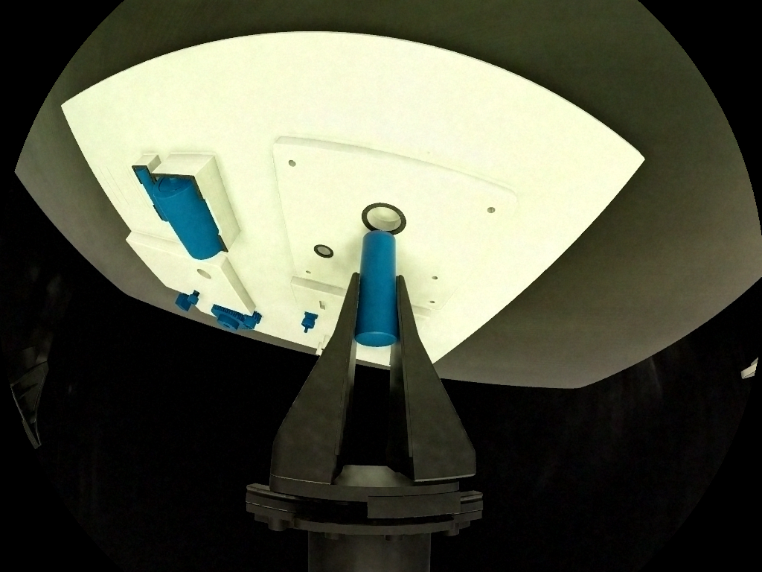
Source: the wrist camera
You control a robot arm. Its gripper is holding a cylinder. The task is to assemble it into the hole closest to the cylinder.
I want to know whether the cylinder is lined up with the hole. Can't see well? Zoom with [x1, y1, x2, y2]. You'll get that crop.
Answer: [270, 180, 450, 360]
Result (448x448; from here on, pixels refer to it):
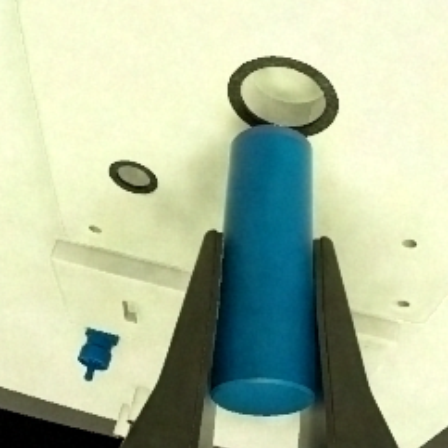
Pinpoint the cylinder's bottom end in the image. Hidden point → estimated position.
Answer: (271, 151)
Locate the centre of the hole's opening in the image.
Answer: (282, 99)
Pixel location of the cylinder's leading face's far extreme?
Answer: (264, 177)
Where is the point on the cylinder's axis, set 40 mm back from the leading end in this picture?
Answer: (265, 345)
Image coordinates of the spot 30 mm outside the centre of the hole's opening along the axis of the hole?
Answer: (249, 222)
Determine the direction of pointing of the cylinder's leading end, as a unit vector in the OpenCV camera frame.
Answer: [0.02, -0.85, 0.52]
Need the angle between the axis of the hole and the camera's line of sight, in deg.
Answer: 45°
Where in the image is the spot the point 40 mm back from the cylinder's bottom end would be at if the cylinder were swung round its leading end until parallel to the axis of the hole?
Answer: (221, 341)
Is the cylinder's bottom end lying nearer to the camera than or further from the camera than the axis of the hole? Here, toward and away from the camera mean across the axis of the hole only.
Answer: further
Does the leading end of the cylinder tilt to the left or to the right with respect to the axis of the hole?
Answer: left
